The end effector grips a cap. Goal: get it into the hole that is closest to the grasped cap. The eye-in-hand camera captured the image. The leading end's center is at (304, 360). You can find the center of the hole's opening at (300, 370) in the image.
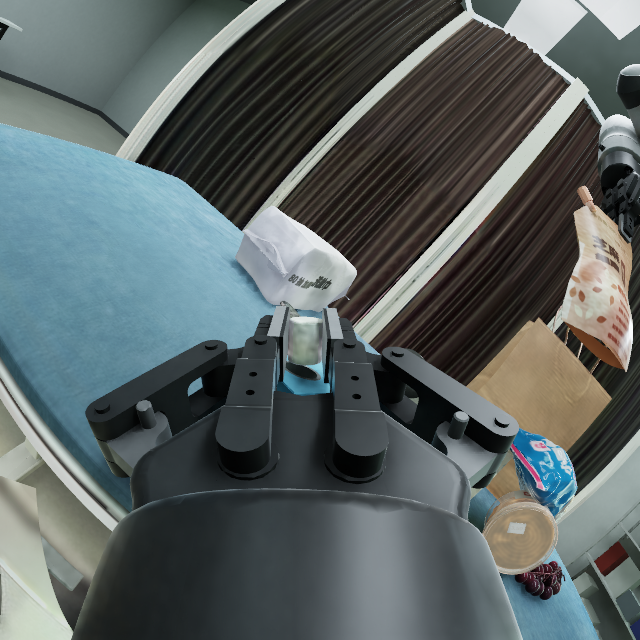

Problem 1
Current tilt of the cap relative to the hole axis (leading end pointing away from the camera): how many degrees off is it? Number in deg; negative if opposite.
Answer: 2
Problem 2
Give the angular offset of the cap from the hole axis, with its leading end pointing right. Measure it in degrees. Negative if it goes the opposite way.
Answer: 18
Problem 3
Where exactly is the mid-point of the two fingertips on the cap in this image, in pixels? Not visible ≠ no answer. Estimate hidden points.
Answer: (305, 330)
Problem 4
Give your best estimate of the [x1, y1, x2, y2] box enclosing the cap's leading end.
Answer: [287, 356, 321, 366]
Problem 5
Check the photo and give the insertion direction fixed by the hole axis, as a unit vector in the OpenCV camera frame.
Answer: [-0.36, 0.92, 0.15]
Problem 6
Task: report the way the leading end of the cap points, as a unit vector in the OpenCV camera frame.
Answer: [-0.05, 0.99, 0.16]
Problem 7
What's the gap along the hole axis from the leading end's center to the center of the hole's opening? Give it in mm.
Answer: 6 mm
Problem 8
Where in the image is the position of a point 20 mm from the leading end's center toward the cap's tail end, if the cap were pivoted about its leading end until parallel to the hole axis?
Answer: (318, 324)
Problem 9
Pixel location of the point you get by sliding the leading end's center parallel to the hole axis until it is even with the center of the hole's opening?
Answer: (300, 370)
